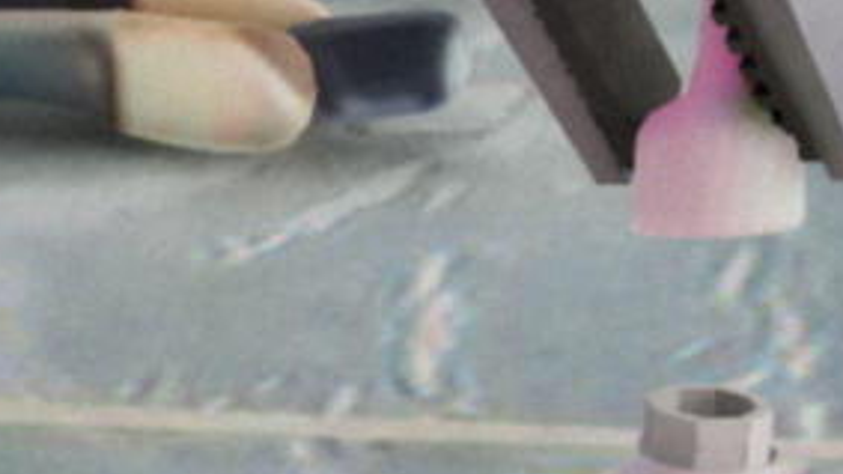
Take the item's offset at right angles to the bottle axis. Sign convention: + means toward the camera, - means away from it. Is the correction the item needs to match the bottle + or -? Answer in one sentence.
The correction is -.

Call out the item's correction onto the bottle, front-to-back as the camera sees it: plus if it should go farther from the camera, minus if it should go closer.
+2.1 mm

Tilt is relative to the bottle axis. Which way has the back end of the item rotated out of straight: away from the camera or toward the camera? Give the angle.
Away from the camera, 5°

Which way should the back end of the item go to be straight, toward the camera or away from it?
Toward the camera, by 5°.

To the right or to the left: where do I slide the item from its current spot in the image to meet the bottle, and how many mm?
To the right, 0.8 mm

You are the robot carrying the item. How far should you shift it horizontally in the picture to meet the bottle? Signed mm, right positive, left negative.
+0.8 mm

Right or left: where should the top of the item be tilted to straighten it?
right

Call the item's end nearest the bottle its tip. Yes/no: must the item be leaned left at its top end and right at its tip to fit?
no
